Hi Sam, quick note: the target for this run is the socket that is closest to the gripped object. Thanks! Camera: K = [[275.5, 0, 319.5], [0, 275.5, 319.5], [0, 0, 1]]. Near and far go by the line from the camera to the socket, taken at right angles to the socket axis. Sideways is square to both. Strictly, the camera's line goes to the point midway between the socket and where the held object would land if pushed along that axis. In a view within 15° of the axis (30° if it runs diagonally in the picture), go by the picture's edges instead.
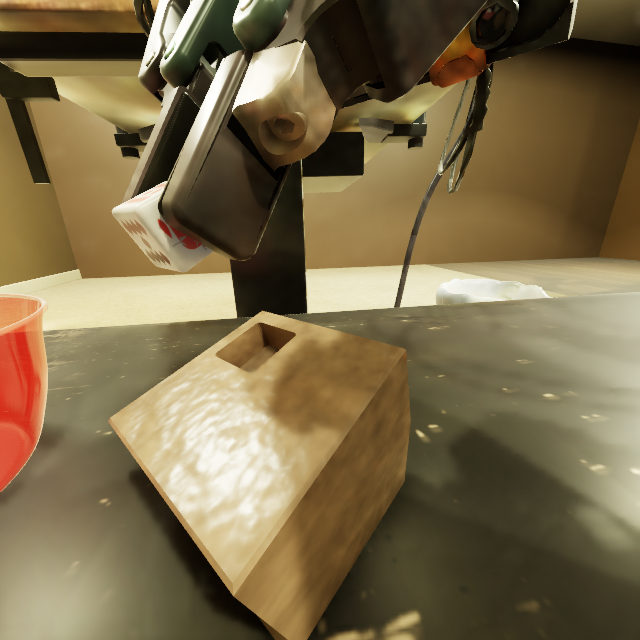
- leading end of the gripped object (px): [194, 253]
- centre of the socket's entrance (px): [255, 344]
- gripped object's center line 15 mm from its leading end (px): [154, 195]
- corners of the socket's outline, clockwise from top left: [213, 354], [258, 321], [298, 333], [251, 374]
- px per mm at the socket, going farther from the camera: 1.9
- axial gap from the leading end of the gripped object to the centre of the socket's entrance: 26.3 mm
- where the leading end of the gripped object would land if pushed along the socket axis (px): [233, 334]

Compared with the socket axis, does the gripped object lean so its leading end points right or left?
right

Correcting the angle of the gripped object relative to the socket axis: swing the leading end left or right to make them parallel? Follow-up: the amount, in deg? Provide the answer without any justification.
left, 9 deg

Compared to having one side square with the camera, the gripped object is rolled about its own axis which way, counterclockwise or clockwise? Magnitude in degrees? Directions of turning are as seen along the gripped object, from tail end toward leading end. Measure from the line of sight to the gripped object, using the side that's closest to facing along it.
counterclockwise, 21 deg

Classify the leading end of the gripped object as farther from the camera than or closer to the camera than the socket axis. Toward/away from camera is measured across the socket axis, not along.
farther

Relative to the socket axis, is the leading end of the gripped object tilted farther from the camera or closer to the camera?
farther

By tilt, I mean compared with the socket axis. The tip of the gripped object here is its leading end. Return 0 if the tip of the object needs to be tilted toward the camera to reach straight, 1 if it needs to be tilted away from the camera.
0
